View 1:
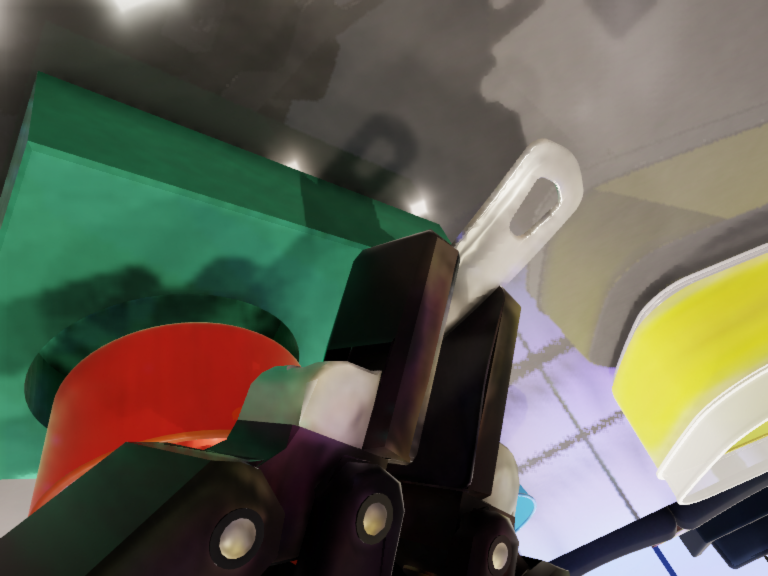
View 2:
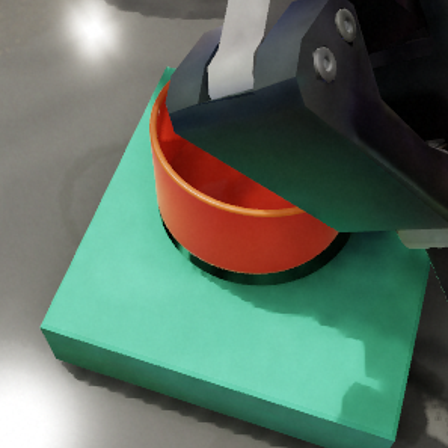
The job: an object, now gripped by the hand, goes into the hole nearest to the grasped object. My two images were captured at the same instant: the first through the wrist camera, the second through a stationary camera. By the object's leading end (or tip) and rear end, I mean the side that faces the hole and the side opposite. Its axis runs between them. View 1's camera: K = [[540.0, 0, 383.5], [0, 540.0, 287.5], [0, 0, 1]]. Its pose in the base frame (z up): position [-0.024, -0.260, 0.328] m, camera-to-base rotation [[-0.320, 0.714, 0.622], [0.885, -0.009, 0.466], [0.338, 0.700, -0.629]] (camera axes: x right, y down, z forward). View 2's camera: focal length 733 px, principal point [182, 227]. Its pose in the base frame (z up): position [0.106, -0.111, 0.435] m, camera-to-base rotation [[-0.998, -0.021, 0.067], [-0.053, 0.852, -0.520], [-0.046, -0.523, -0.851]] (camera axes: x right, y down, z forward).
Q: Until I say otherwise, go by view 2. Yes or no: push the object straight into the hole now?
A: No. Tilt the object's rear end 3° left and 4° to the near side, pivoting on its leading end. Shift the object 2.3 mm right and 3.4 mm to the far side. Then push it straight in.
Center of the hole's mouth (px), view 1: [175, 382]
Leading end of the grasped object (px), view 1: [189, 399]
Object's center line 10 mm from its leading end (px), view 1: [191, 431]
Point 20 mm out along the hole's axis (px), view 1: [183, 451]
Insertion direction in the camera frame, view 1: [-0.34, -0.70, 0.63]
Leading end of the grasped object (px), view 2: [249, 196]
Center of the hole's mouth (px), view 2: [257, 195]
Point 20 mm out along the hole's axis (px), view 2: [259, 157]
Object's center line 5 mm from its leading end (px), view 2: [251, 186]
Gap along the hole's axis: 4.0 mm
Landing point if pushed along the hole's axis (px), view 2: [249, 203]
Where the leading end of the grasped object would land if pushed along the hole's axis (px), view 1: [187, 386]
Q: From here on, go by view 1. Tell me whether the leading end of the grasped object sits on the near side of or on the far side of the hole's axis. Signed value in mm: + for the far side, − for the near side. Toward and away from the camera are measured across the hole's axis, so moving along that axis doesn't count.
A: +2.9
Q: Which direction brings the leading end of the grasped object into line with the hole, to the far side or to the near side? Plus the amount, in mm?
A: 2.9 mm to the near side
